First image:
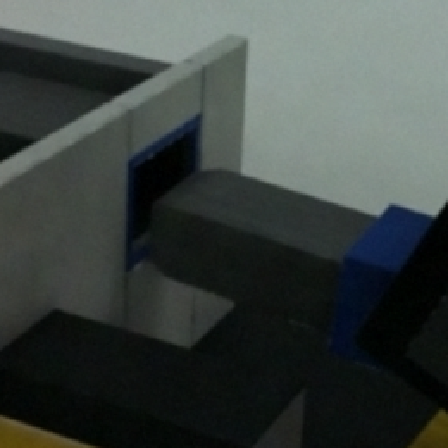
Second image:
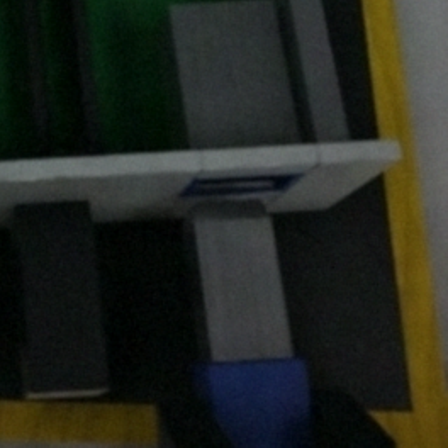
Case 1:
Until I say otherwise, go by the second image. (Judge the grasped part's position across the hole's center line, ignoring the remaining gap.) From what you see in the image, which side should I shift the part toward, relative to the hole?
The right

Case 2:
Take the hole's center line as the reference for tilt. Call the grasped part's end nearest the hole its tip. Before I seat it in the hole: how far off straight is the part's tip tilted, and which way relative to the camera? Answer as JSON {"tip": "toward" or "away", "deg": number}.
{"tip": "toward", "deg": 4}

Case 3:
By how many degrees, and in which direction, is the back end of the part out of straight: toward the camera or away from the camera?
4°, away from the camera
